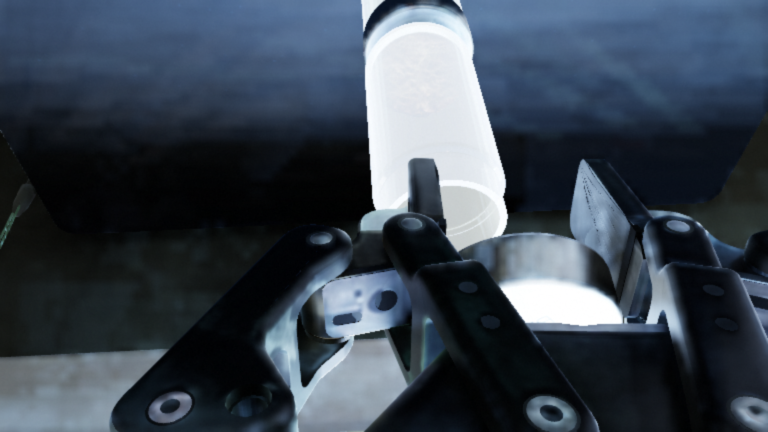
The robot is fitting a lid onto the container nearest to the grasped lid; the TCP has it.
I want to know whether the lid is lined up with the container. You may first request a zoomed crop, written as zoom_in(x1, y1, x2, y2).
zoom_in(360, 52, 740, 432)
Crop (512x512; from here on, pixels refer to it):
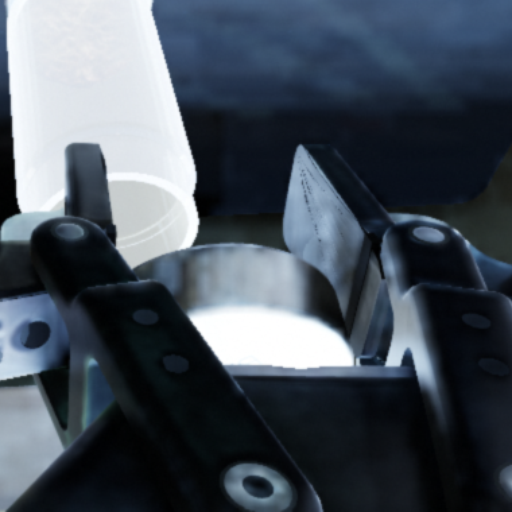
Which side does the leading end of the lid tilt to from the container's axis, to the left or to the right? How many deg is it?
right, 4 degrees
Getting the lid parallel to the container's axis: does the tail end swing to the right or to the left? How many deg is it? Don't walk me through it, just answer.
right, 4 degrees
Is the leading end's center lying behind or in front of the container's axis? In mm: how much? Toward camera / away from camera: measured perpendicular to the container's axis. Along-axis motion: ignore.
in front, 12.0 mm
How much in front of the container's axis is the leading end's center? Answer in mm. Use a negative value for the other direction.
12.0
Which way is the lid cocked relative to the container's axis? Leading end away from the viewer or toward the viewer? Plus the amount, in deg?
0 degrees
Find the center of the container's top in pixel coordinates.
(113, 234)
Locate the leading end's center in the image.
(212, 319)
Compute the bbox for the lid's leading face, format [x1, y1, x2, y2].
[92, 242, 336, 381]
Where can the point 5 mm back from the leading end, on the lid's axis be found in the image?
(215, 342)
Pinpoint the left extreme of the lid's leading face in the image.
(93, 333)
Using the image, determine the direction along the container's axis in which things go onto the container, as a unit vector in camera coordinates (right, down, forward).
[-0.05, -0.73, 0.69]
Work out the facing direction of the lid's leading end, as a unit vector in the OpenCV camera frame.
[0.02, -0.74, 0.67]
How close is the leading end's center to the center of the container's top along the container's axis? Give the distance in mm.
36.0 mm
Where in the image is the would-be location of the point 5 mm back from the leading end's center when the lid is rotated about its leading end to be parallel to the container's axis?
(217, 342)
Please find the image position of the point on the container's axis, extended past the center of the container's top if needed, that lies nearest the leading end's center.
(135, 369)
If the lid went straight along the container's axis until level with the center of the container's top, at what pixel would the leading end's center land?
(177, 183)
